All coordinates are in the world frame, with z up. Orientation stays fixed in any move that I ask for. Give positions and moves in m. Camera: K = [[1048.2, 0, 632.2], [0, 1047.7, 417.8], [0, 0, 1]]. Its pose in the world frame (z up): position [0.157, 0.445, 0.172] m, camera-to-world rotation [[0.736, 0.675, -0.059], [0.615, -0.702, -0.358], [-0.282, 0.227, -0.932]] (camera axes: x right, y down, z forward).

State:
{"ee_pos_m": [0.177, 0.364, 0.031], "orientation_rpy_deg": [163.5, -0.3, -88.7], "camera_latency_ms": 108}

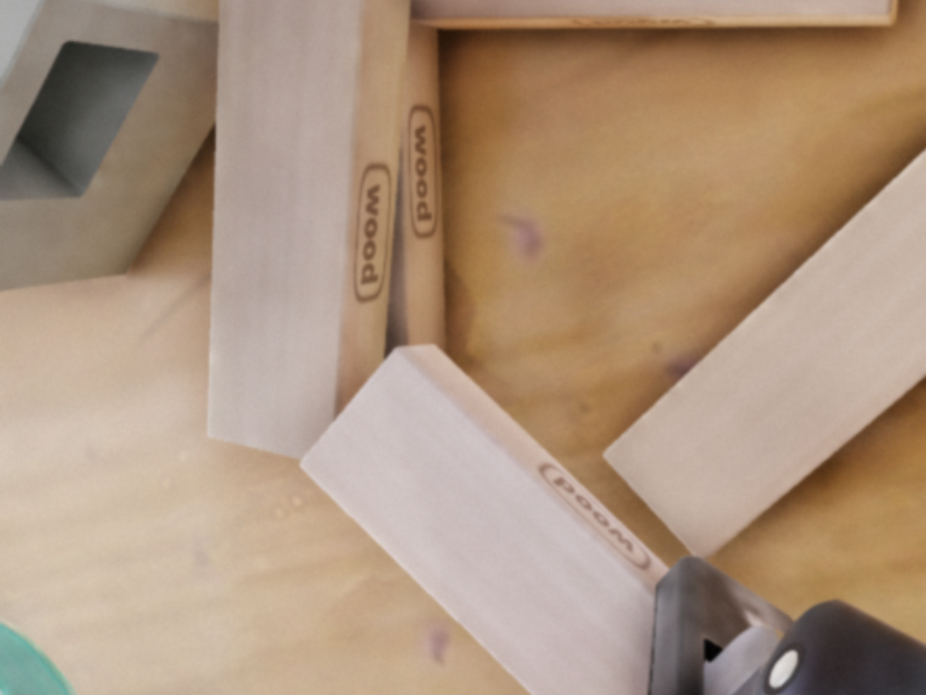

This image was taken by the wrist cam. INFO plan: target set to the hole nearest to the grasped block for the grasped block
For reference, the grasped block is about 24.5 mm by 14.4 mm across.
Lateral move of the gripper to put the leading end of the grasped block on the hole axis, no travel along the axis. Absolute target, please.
[0.177, 0.365, 0.031]
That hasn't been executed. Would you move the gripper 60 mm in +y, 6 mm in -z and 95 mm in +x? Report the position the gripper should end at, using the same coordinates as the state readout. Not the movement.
[0.272, 0.424, 0.025]
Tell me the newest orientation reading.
[163.5, -0.3, -88.7]
